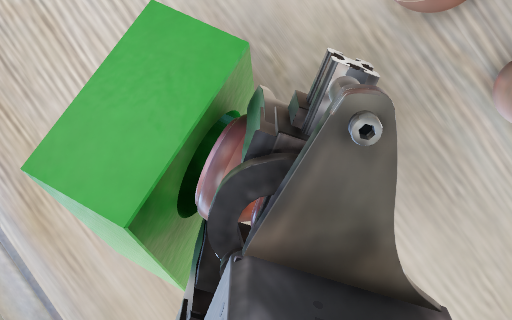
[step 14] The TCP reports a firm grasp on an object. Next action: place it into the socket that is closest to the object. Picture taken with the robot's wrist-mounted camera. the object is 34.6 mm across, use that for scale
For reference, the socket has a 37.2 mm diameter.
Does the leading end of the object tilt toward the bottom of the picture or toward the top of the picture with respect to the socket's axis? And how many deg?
2° down
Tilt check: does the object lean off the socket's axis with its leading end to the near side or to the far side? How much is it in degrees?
4° to the near side
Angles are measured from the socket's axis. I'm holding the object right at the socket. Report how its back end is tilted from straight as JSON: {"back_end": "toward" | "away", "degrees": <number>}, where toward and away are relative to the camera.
{"back_end": "away", "degrees": 4}
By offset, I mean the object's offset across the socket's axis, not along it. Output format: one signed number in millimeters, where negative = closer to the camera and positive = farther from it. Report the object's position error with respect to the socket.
-5.1
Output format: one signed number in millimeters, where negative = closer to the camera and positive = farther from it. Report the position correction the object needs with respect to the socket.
5.1
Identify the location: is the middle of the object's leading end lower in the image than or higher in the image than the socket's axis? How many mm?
1.9 mm higher
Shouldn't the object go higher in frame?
No
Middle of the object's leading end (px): (218, 161)
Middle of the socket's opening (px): (211, 164)
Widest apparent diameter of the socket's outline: 120 px
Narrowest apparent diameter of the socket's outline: 37 px
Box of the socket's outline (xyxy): [177, 110, 241, 218]
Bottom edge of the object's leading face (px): (197, 206)
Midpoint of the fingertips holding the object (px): (259, 173)
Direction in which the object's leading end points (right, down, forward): [-0.89, -0.42, 0.16]
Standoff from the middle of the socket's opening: 3.2 mm
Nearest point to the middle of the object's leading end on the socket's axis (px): (219, 169)
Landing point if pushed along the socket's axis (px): (209, 157)
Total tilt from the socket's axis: 5°
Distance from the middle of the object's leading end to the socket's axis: 5.5 mm
